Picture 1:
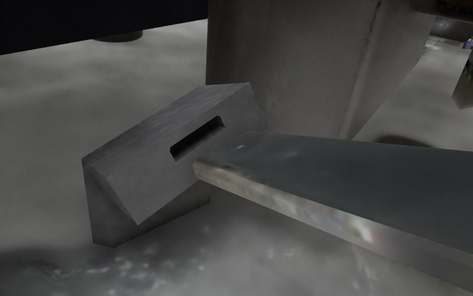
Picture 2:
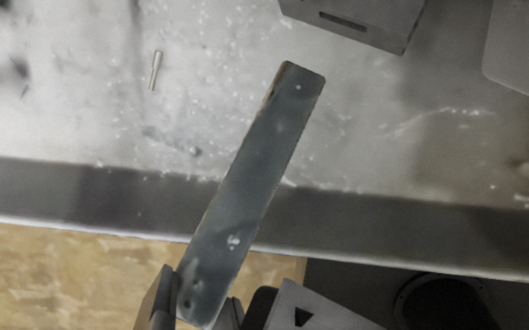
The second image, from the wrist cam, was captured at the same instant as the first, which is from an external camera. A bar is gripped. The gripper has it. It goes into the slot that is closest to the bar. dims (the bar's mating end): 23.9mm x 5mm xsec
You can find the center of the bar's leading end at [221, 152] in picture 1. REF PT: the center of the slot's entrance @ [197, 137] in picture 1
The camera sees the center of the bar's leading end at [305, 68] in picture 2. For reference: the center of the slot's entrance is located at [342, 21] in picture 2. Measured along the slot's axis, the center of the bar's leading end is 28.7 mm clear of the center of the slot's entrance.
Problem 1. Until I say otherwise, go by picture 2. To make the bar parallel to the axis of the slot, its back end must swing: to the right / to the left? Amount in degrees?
1° left
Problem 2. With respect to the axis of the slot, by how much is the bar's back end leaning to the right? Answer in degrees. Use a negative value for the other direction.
1
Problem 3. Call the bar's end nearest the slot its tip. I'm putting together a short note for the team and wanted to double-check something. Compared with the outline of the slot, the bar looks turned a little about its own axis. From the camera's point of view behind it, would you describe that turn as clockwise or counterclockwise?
Clockwise
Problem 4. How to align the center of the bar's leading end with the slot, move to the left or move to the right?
Right
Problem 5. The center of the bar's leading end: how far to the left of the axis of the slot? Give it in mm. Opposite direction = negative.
6
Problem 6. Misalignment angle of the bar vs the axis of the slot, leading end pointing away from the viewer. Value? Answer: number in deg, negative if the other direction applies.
1
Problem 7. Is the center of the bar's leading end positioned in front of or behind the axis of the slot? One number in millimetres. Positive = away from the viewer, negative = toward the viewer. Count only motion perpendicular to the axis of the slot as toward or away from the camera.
0
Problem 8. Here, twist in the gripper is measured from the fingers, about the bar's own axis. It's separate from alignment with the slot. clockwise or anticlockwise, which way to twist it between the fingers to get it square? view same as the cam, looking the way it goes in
clockwise
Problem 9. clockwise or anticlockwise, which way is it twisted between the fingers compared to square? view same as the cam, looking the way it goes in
anticlockwise
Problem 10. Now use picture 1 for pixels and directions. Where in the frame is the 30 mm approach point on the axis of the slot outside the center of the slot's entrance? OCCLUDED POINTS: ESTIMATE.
[240, 146]
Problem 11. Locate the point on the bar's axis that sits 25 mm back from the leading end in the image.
[271, 163]
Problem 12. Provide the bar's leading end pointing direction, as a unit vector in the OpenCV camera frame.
[-0.54, -0.10, 0.84]
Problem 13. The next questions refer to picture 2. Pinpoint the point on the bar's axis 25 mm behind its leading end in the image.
[282, 115]
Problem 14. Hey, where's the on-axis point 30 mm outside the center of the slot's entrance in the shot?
[315, 76]
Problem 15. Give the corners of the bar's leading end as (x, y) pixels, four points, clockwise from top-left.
[283, 58], [326, 76], [326, 79], [284, 62]
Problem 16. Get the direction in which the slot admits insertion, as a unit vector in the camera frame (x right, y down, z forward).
[0.44, -0.90, 0.05]
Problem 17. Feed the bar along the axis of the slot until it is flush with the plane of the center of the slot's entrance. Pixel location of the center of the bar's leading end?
[331, 16]
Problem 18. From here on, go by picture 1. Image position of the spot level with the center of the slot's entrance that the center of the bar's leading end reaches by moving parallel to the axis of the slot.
[183, 143]
